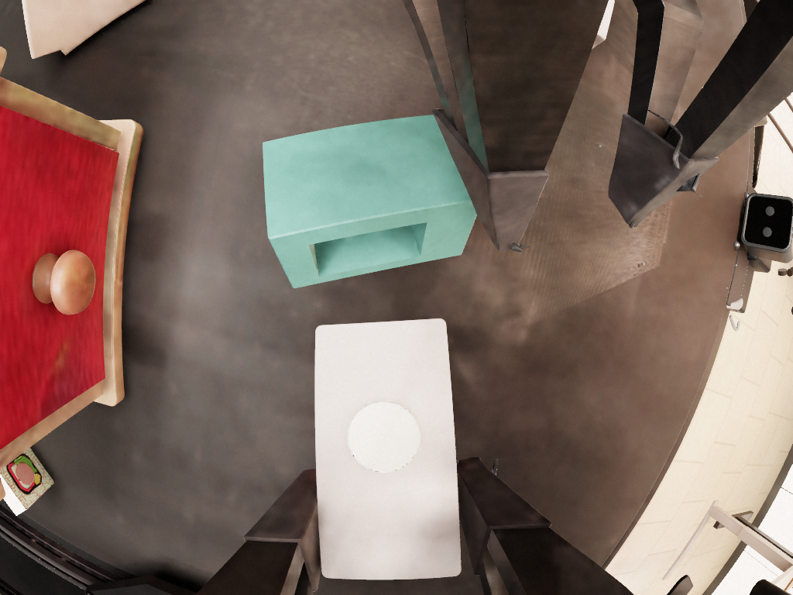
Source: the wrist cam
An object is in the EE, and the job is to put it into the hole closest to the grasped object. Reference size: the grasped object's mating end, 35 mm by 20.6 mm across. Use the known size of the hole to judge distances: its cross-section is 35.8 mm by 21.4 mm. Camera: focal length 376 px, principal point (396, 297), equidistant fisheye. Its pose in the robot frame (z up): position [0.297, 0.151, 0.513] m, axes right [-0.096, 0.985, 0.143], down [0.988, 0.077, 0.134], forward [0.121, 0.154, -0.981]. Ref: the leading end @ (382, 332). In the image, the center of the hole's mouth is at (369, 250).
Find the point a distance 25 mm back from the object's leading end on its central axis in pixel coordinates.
(386, 418)

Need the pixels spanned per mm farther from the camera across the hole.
1.5

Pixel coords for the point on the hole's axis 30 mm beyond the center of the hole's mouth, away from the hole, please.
(391, 339)

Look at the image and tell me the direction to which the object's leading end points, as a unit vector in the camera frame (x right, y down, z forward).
[-0.04, -0.93, 0.36]

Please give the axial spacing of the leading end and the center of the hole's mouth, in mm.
27.2

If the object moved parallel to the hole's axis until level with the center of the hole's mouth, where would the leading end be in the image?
(363, 252)

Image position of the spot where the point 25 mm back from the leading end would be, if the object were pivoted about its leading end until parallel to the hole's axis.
(403, 416)

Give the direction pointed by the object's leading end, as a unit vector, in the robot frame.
[-0.87, -0.06, -0.48]

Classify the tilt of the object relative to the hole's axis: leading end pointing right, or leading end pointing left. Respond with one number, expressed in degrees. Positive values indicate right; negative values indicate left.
+11

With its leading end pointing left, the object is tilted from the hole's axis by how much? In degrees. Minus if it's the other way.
-11

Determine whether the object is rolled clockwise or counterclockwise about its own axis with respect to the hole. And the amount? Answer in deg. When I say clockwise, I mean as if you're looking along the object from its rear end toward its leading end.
6 degrees counterclockwise

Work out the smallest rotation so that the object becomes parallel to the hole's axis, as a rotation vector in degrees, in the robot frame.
[-5, -3, 10]

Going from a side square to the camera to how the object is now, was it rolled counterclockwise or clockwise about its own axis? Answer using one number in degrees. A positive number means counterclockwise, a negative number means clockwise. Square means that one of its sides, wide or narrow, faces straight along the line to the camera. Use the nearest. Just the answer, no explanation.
+4

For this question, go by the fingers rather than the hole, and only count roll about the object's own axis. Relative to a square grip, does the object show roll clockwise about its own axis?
no
